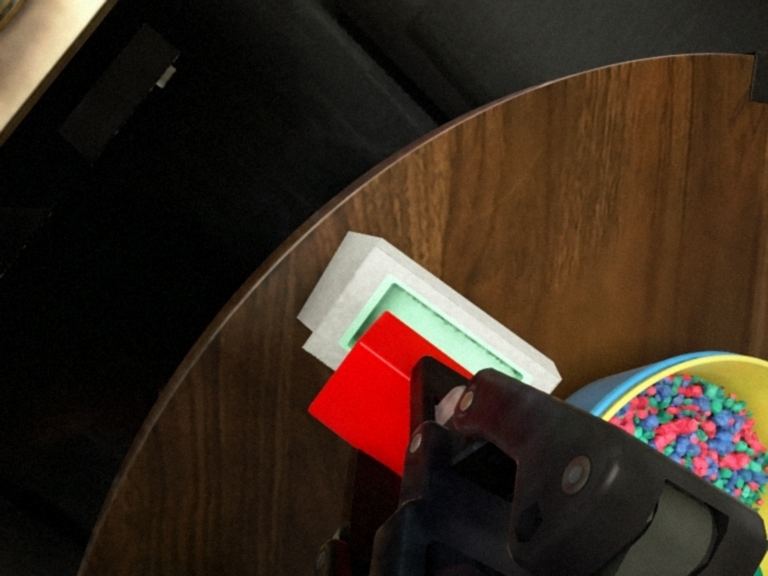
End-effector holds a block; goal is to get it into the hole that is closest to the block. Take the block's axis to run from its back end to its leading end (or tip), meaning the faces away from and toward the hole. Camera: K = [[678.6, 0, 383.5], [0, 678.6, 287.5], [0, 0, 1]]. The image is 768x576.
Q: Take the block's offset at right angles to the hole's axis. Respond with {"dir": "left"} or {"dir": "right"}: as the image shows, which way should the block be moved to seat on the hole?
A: {"dir": "left"}
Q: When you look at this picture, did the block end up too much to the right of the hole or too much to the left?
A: right
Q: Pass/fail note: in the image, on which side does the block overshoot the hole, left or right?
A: Right
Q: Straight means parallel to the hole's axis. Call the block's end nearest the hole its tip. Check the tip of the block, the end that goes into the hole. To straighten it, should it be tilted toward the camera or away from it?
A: Away from it
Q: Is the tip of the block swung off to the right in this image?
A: Yes.
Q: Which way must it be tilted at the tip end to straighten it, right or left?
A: left
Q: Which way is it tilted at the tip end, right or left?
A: right
